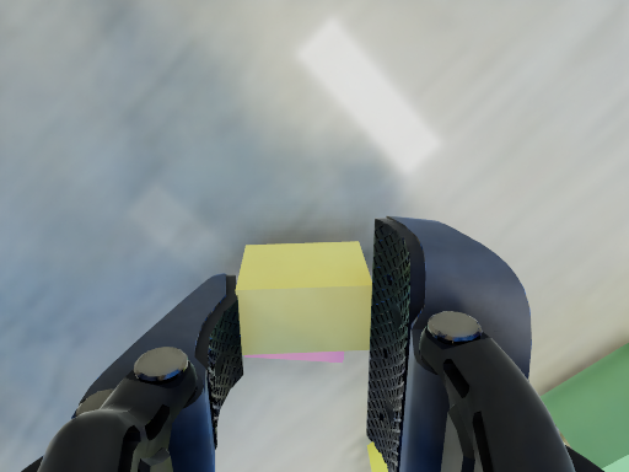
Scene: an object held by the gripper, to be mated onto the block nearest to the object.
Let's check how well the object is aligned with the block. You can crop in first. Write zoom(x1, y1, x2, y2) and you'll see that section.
zoom(140, 150, 440, 450)
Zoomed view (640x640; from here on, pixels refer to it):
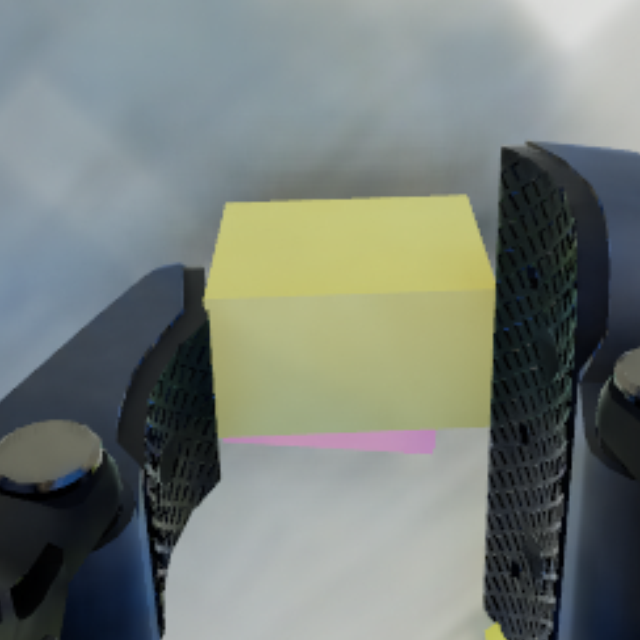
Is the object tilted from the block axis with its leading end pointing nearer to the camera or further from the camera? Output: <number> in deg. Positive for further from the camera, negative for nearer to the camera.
0
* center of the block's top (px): (335, 374)
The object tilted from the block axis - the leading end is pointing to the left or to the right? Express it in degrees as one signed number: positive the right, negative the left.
0
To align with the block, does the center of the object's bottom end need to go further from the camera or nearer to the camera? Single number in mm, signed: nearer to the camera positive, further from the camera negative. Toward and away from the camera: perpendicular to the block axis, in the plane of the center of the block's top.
-17.9
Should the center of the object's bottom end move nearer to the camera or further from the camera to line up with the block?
further
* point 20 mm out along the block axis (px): (336, 463)
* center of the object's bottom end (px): (349, 259)
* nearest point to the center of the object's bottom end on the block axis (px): (335, 381)
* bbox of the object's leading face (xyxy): [225, 194, 467, 322]
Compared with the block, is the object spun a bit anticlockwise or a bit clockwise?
anticlockwise
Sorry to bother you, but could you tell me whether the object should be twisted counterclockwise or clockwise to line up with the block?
Clockwise
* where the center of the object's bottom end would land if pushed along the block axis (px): (348, 254)
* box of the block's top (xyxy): [221, 287, 455, 455]
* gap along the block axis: 1.7 mm
